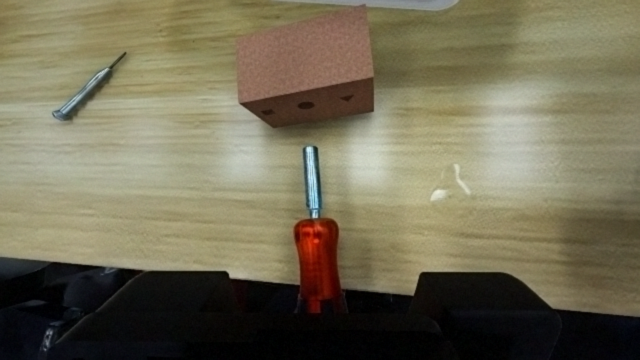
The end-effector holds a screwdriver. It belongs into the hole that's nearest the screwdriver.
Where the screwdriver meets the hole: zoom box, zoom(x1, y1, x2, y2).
zoom(230, 60, 380, 210)
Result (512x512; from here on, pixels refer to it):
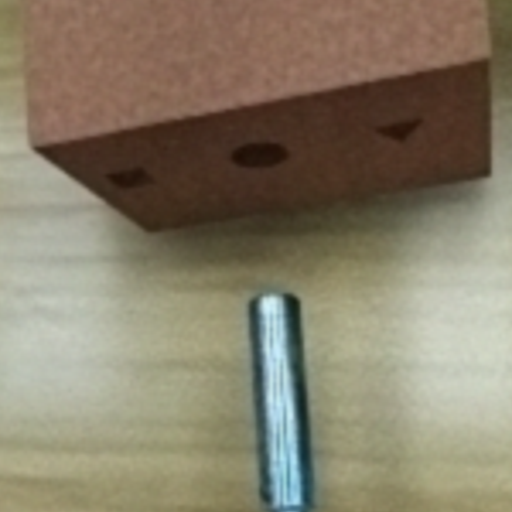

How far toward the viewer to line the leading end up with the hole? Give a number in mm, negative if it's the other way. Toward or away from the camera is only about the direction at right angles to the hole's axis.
3.1

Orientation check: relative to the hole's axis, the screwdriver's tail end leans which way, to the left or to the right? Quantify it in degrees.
0°

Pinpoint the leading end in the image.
(273, 301)

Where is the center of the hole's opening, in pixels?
(259, 155)

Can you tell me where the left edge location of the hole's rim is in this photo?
(230, 157)

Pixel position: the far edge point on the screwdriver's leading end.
(274, 309)

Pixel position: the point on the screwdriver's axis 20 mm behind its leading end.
(281, 401)

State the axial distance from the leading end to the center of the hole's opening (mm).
28.2

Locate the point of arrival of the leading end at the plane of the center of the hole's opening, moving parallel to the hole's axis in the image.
(262, 162)
